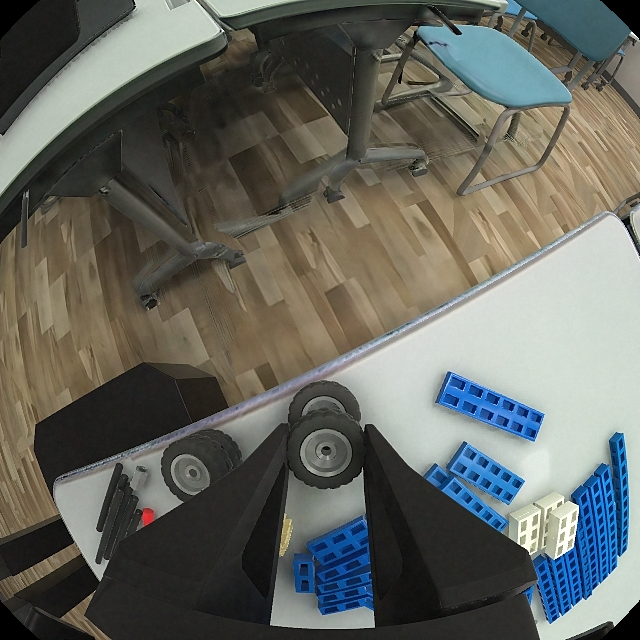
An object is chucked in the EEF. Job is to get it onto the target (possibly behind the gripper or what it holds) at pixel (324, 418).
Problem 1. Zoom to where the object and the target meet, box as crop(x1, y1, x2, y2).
crop(220, 340, 440, 560)
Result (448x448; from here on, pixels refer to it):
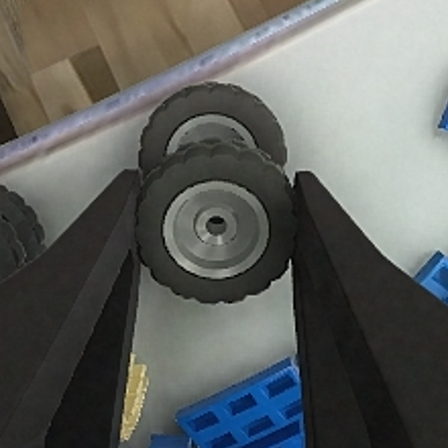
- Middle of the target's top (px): (211, 160)
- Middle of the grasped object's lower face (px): (217, 210)
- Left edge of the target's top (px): (138, 158)
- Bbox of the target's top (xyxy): [139, 87, 285, 229]
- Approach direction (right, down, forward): [0.05, 0.16, 0.99]
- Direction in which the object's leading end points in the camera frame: [0.04, 0.14, 0.99]

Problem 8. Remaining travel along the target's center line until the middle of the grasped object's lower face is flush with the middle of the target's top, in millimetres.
Hard to tell when looking along the axis: probably 0 to 13 mm. A look from the side would settle it.
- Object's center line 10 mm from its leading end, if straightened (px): (216, 224)
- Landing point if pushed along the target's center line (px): (217, 207)
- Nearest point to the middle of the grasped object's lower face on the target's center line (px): (211, 162)

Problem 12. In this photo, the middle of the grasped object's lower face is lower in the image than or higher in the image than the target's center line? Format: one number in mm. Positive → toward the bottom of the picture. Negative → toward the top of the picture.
+9.7

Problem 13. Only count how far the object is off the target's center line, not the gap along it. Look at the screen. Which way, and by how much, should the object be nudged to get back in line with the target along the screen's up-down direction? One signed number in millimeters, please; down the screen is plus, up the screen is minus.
-9.7 mm

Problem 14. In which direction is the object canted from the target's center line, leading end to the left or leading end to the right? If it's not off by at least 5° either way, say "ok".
ok

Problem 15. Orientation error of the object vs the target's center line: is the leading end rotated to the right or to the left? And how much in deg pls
Left, 0.4°

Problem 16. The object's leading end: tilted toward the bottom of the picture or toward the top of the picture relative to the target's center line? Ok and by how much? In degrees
Up, 1.2°
